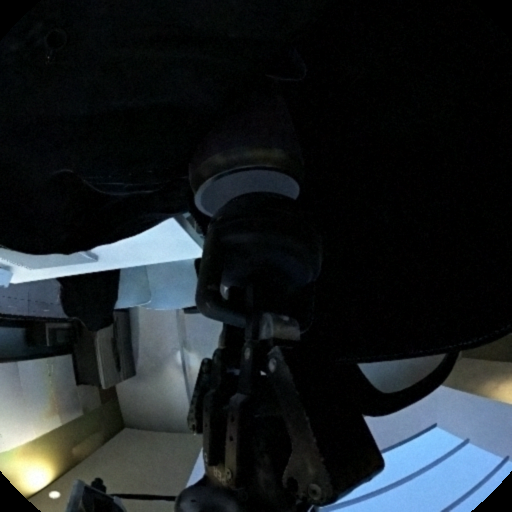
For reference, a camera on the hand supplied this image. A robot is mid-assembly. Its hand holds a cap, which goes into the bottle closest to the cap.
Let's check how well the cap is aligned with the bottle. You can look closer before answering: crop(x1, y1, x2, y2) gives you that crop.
crop(190, 130, 370, 310)
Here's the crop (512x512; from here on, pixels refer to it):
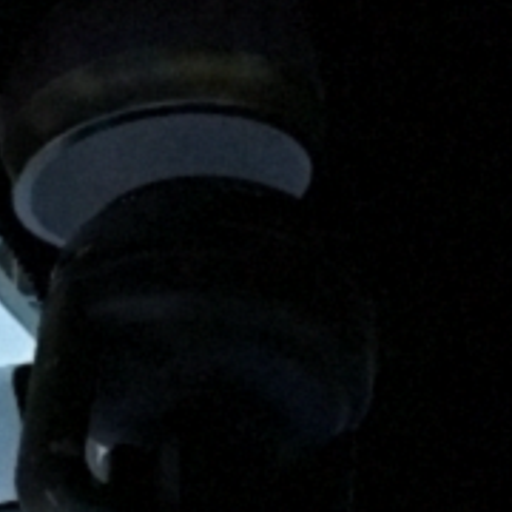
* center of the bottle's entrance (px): [171, 195]
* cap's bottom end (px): [214, 283]

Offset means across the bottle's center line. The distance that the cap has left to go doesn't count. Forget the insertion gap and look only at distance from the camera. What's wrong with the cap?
Too far from the camera.
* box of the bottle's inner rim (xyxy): [29, 113, 311, 252]

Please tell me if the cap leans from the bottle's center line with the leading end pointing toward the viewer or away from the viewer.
away

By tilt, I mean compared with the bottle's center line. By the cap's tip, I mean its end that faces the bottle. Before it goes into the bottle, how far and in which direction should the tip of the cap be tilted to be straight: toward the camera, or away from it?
21° toward the camera
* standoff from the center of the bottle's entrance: 22 mm
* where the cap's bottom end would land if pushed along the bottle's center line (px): [202, 204]
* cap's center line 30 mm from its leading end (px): [203, 386]

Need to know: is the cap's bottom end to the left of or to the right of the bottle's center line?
right
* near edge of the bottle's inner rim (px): [156, 115]

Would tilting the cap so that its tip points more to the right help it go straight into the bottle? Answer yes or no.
no

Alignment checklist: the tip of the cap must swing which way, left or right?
left
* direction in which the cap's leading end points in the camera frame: [0.10, -0.83, 0.55]
